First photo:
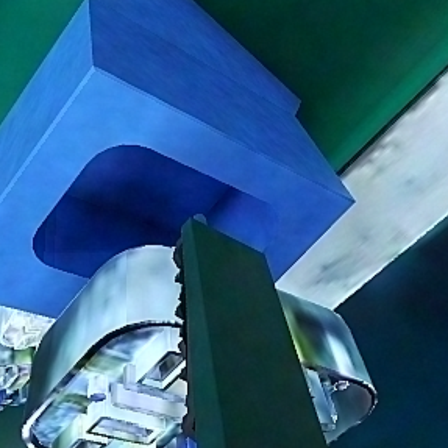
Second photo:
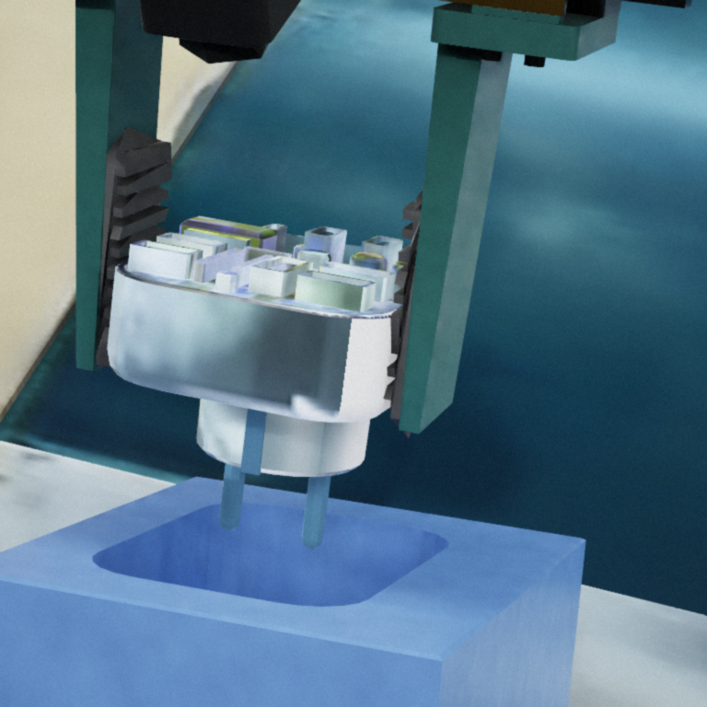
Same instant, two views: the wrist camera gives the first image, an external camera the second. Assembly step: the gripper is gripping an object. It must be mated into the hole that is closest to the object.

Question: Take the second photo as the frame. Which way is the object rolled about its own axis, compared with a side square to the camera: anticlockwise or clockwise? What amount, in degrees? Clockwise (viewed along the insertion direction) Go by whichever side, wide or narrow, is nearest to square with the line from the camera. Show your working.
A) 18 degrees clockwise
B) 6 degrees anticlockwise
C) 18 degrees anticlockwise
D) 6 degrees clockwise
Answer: Across its leading end, its midline runs from (220, 527) to (319, 549)
Square to the camera, that would run from (217, 532) to (321, 544)
So it's rolled about 18° clockwise
Answer: A

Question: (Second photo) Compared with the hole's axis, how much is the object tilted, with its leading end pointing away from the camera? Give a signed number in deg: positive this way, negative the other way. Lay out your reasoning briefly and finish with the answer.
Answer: If it were straight, the object would be seen about 77° from end-on
It's seen about 72° from end-on
Its tail end leans 77 - 72 = 5° nearer to the camera, so its leading end points further from the camera
Answer: +5

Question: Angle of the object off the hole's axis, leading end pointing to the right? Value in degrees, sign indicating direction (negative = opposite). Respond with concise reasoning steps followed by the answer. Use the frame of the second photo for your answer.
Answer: Leading end at (269, 538)
50 mm back along its center line: (297, 311)
If it were straight, that would be at (289, 307)
The difference has a component of 7.9 px to the right
At about 4.76 px/mm, that's 7.9 / 4.76 = 1.7 mm
Its tail end leans asin(1.7 / 50) = 2° that way, so its leading end points to the left
Answer: -2

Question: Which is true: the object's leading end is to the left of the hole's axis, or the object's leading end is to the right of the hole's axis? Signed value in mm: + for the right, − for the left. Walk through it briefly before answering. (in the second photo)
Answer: Leading end at (269, 538), hole at (279, 549)
Gap along the axis ≈ 0.9 mm
Pushed straight in, it lands at (269, 542)
Its miss has a component of 10.9 px to the left
Scale that way ≈ 4.7 px/mm
Offset = 10.9 / 4.7 = 2.3 mm
Answer: -2.3

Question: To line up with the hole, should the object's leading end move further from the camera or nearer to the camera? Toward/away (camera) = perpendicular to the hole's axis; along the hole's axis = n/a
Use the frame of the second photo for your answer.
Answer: nearer

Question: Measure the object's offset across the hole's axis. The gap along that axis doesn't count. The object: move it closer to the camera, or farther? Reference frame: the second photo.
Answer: Closer

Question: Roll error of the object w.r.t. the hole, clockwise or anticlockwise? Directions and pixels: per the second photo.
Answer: anticlockwise
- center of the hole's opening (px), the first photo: (164, 235)
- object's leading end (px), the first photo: (183, 233)
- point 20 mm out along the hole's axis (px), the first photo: (174, 283)
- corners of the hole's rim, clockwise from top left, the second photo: (67, 565), (226, 497), (464, 536), (345, 614)
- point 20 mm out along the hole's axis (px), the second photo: (287, 457)
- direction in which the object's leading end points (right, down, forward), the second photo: [-0.12, 0.97, 0.21]
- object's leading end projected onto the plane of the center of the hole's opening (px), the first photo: (182, 231)
